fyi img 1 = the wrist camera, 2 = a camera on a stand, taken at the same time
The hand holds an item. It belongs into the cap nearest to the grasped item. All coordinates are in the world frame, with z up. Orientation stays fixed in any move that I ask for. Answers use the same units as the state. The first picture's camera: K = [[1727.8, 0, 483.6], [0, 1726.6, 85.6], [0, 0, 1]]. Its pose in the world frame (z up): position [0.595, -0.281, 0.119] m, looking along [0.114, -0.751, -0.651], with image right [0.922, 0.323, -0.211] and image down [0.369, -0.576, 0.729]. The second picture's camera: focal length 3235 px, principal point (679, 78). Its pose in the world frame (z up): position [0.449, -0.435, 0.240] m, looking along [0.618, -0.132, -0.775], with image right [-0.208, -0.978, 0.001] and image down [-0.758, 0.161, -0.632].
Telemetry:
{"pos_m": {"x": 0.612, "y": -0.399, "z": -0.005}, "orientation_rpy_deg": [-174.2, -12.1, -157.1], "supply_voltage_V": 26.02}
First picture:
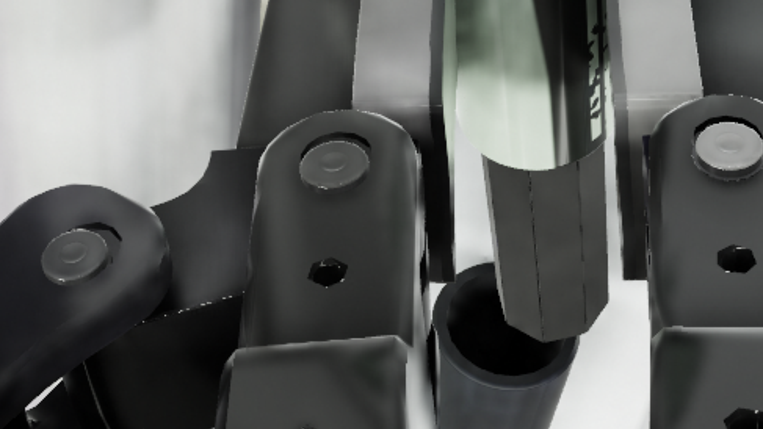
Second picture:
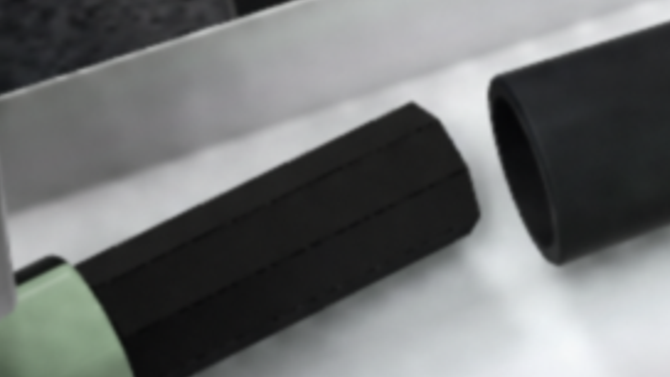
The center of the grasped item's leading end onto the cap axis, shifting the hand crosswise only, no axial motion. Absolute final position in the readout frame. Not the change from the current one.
{"x": 0.608, "y": -0.400, "z": -0.004}
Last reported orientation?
[-174.2, -12.1, -157.1]
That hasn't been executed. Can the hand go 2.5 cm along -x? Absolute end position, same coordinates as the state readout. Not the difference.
{"x": 0.587, "y": -0.399, "z": -0.005}
